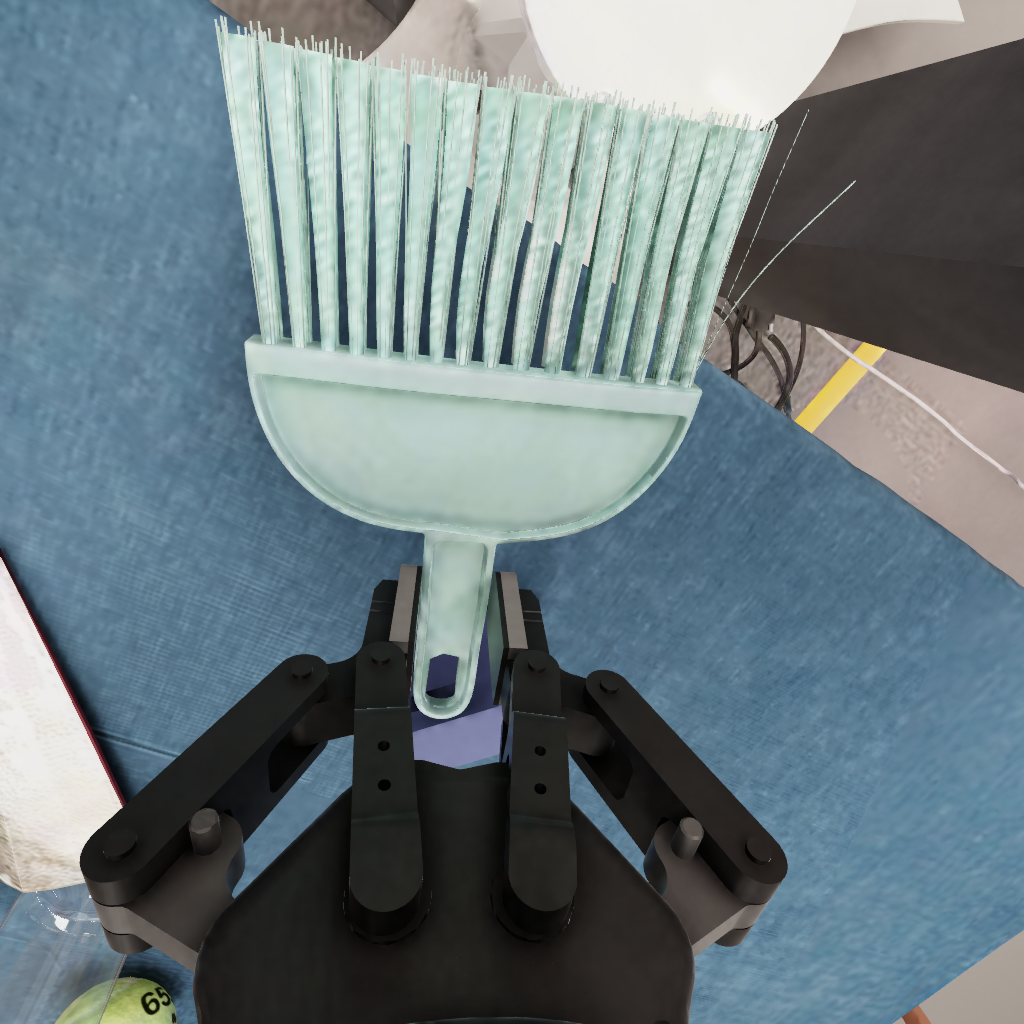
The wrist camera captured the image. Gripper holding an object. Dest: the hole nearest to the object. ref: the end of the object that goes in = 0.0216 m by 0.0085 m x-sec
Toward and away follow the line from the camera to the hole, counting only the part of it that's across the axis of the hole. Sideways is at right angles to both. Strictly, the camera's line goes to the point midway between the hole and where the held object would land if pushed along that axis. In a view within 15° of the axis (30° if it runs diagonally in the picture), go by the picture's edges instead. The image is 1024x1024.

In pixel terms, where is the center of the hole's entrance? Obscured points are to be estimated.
(437, 696)

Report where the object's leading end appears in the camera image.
(440, 711)

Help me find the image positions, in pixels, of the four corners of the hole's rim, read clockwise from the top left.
(410, 696), (464, 680), (465, 696), (409, 713)

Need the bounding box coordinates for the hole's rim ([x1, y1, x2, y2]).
[409, 680, 465, 713]

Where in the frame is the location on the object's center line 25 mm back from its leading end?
(445, 660)

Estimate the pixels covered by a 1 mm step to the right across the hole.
2.7

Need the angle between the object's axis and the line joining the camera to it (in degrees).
43

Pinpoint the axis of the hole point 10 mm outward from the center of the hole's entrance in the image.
(428, 677)

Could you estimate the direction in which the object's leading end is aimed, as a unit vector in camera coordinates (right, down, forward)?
[-0.13, 0.87, 0.48]

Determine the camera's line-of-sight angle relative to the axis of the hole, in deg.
49

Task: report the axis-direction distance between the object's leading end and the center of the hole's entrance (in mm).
2

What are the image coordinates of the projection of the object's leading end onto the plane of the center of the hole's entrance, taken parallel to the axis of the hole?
(441, 715)

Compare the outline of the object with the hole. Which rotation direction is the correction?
Counterclockwise

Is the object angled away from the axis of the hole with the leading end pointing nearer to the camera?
No

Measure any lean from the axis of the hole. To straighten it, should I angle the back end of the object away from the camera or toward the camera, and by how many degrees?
Away from the camera, 10 degrees

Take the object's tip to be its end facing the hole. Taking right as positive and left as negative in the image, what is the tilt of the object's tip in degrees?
-21°

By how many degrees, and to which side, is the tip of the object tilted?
21° to the left

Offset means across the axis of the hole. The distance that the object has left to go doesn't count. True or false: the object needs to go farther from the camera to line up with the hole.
True

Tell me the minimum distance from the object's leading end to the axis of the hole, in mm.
11
